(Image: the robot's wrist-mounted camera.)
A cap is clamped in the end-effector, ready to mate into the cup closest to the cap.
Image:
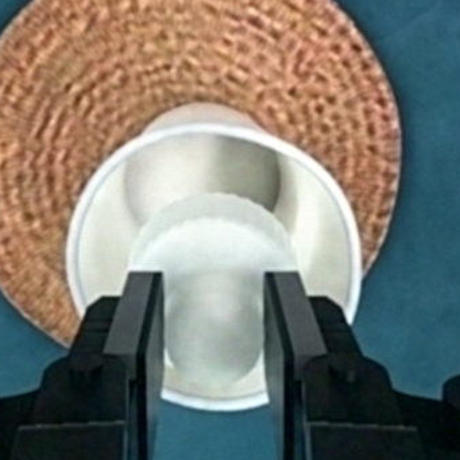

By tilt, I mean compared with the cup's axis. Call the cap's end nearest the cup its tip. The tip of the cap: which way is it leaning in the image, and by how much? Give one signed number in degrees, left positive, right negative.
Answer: -4°
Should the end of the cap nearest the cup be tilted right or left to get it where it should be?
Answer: left
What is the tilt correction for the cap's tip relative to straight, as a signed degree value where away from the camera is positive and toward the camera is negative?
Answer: +6°
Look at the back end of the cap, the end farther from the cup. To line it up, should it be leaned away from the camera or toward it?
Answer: Toward it
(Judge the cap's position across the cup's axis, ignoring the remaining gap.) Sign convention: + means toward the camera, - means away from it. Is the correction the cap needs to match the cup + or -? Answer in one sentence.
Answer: The correction is -.
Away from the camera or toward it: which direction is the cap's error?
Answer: Toward the camera.
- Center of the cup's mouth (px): [213, 270]
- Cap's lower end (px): [213, 270]
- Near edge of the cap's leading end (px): [199, 192]
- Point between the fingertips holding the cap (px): [213, 333]
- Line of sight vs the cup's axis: 22°
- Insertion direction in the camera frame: [-0.04, -0.11, 0.99]
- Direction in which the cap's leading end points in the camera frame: [0.01, -0.23, 0.97]
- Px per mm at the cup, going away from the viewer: 3.9
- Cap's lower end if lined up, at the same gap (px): [216, 289]
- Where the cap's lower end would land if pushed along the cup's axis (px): [210, 252]
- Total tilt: 8°
